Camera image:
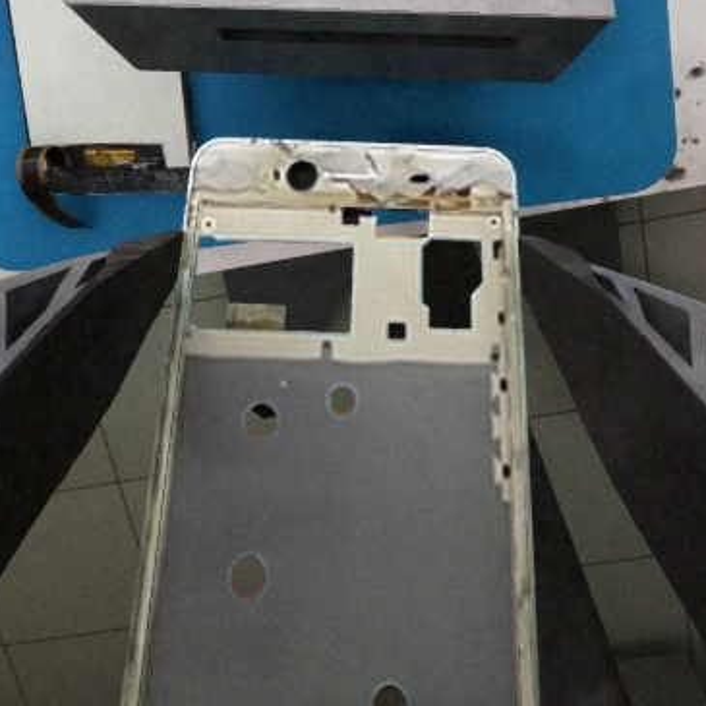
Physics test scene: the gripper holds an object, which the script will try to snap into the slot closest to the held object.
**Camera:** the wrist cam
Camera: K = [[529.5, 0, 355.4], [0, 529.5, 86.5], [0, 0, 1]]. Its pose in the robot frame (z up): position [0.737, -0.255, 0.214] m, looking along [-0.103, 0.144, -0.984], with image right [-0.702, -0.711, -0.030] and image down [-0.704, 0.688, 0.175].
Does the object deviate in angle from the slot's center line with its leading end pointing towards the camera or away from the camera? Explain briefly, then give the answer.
Leading end at (355, 143)
50 mm back along its center line: (345, 379)
If it were straight, that would be at (345, 382)
The difference has a component of 2.3 px away from the camera
At about 0.88 px/mm, that's 2.3 / 0.88 = 2.6 mm
Its tail end leans asin(2.6 / 50) = 3° that way, so its leading end points towards the camera
=> towards
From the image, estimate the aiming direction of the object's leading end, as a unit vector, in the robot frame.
[0.62, -0.64, -0.46]
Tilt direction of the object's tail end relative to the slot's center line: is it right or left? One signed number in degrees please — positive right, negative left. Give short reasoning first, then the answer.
Leading end at (355, 143)
50 mm back along its center line: (345, 379)
If it were straight, that would be at (345, 382)
The difference has a component of 0.0 px right
At about 4.83 px/mm, that's 0.0 / 4.83 = 0.0 mm
Its tail end leans asin(0.0 / 50) = 0° that way
=> 0
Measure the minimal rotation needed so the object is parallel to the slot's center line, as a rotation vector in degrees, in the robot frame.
[2, 2, 0]
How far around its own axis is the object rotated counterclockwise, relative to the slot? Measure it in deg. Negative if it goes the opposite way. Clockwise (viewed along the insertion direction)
-2
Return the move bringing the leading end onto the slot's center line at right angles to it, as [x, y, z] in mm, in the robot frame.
[-1.5, -1.8, 0.4]
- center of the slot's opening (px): (368, 38)
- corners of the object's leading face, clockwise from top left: (208, 135), (502, 147), (495, 151), (214, 140)
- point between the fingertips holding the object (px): (349, 268)
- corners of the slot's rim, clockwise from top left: (215, 27), (524, 36), (516, 49), (223, 40)
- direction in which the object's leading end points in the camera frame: [0.04, -0.96, 0.29]
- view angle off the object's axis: 79°
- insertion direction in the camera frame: [0.04, -0.94, 0.34]
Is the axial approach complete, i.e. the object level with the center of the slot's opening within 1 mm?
no
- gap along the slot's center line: 27.3 mm
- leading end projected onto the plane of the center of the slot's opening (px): (359, 39)
